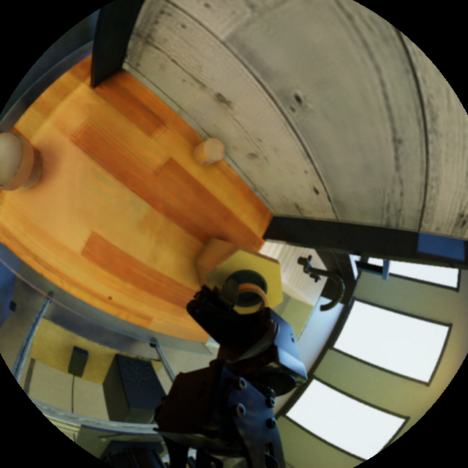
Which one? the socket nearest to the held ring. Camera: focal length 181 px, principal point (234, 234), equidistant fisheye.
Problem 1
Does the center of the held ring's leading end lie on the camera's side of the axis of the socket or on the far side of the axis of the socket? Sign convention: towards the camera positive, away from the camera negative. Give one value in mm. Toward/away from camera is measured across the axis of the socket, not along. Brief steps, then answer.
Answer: Leading end at (246, 301), socket at (245, 289)
Gap along the axis ≈ 9.5 mm
Pushed straight in, it lands at (246, 296)
Its miss has a component of 7.0 px away from the camera
Scale that way ≈ 0.8 px/mm
Offset = 7.0 / 0.8 = 8.8 mm
Answer: -8.8
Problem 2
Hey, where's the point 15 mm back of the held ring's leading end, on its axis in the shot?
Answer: (248, 307)
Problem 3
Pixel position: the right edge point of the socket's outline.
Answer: (265, 288)
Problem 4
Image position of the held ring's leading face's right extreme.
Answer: (265, 299)
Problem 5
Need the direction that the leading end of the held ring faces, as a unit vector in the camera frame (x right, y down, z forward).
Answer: [-0.03, -0.04, 1.00]
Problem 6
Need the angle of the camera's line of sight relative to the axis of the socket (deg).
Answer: 29 deg
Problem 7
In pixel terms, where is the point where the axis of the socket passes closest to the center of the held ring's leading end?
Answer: (245, 294)
